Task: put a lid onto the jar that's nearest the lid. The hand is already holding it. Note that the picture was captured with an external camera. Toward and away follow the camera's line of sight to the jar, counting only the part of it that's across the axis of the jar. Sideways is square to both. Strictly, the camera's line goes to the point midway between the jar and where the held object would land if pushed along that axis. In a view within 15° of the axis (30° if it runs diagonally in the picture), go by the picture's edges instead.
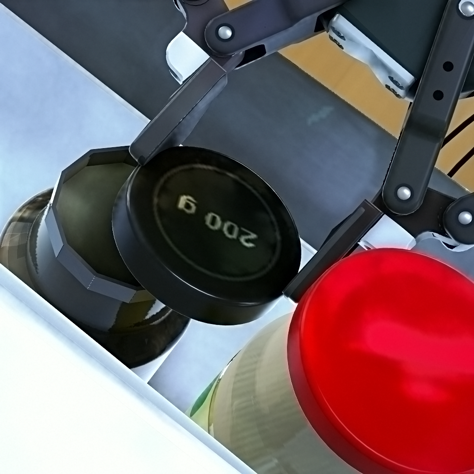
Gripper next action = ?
Tilt the lid's tail end 2° to the left and 10° toward the viewer, pivoting on its leading end. Shift the lid 22.0 mm to the left and 5.6 mm away from the viewer. Then guide it straight on.
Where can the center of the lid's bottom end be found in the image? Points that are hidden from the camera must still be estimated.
[200, 243]
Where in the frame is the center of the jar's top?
[133, 216]
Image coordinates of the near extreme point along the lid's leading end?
[163, 305]
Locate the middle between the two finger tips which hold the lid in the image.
[202, 238]
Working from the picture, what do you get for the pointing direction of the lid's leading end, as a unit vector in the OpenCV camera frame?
[-0.45, 0.56, 0.69]
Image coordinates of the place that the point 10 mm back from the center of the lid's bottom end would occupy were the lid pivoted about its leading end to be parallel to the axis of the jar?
[211, 227]
